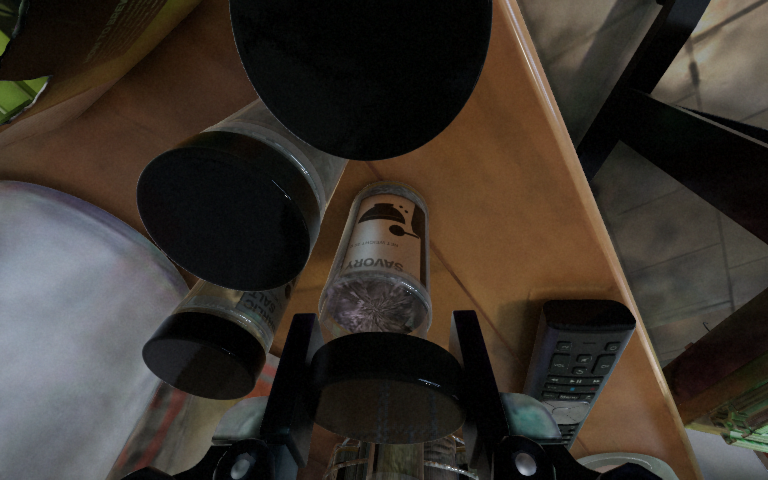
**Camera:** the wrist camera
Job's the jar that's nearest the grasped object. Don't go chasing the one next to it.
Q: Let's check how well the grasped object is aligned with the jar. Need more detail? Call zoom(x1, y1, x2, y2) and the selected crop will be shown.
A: zoom(300, 210, 560, 470)
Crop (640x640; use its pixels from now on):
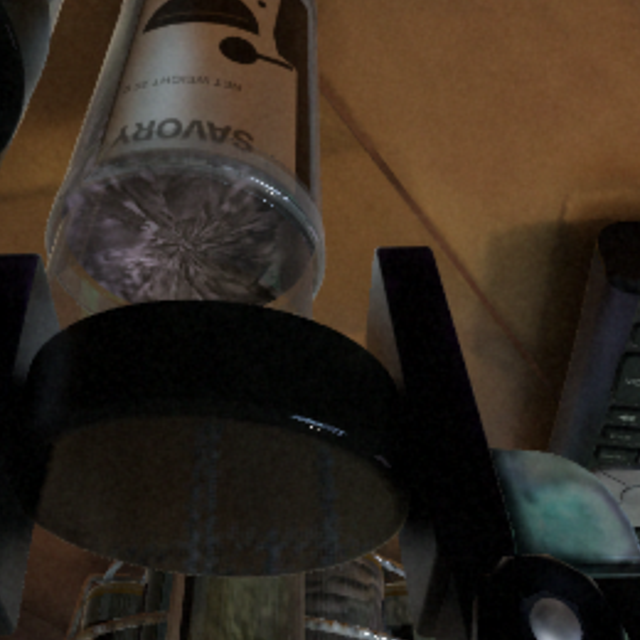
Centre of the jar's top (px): (182, 268)
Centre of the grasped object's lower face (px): (211, 404)
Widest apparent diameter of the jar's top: 284 px
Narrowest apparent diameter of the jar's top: 183 px
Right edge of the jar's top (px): (323, 286)
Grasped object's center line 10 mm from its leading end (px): (205, 489)
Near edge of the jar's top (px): (192, 165)
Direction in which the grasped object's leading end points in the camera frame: [0.07, -0.65, 0.76]
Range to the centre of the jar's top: 12.6 cm
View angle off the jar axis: 51°
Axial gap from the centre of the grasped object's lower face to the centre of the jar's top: 26.0 mm
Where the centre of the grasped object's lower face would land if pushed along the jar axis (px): (227, 241)
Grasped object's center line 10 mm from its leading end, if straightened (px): (203, 486)
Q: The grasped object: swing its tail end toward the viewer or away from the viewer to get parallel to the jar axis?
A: Toward
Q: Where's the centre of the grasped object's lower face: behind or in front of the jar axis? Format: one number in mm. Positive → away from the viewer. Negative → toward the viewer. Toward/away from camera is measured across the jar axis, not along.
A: -7.4
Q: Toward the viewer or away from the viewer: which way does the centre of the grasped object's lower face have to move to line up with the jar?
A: Away
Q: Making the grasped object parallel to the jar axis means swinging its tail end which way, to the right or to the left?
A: Left
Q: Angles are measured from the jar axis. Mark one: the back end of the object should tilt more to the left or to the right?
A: left
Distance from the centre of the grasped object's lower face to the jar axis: 9.7 mm
